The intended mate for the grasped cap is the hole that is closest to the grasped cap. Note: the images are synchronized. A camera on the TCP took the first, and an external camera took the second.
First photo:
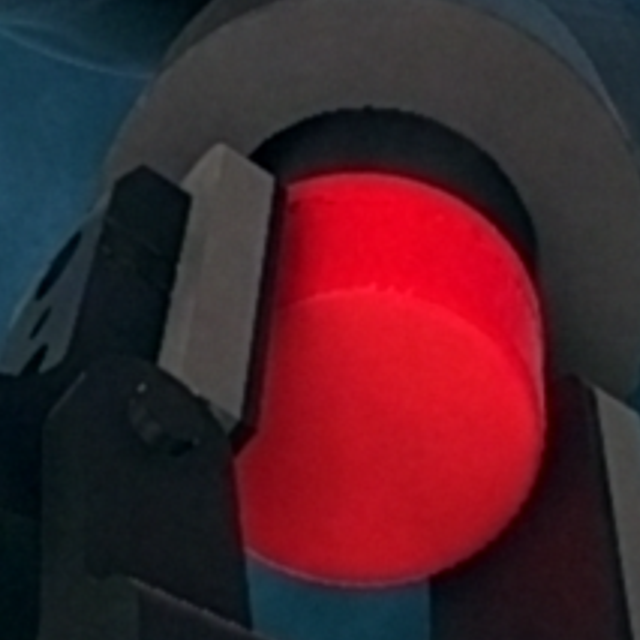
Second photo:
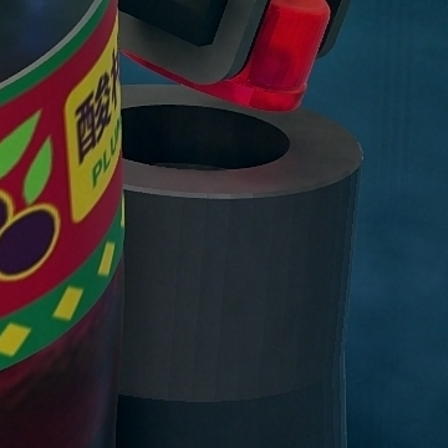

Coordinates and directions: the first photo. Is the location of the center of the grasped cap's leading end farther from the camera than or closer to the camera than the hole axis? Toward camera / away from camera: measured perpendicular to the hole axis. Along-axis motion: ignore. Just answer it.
farther

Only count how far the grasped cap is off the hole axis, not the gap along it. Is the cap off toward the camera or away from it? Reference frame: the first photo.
away

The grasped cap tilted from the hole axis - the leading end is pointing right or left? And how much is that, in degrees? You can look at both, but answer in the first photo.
0°

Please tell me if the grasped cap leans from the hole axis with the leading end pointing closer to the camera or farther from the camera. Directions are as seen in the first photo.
closer

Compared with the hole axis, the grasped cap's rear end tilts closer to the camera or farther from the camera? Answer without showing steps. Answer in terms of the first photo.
farther
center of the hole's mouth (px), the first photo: [372, 275]
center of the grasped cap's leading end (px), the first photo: [364, 328]
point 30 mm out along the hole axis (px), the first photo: [367, 380]
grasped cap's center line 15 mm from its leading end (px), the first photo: [357, 431]
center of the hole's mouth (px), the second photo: [188, 136]
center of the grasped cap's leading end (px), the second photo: [204, 70]
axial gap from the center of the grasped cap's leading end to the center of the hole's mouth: 10.9 mm
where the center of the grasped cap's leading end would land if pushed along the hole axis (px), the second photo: [199, 137]
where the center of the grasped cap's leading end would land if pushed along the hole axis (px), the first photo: [366, 292]

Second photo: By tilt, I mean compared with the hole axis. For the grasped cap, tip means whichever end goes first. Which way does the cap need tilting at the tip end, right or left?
Right

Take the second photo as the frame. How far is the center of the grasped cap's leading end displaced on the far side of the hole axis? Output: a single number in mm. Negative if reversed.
-0.1

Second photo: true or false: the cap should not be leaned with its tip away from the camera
false

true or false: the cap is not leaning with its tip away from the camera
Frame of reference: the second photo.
true
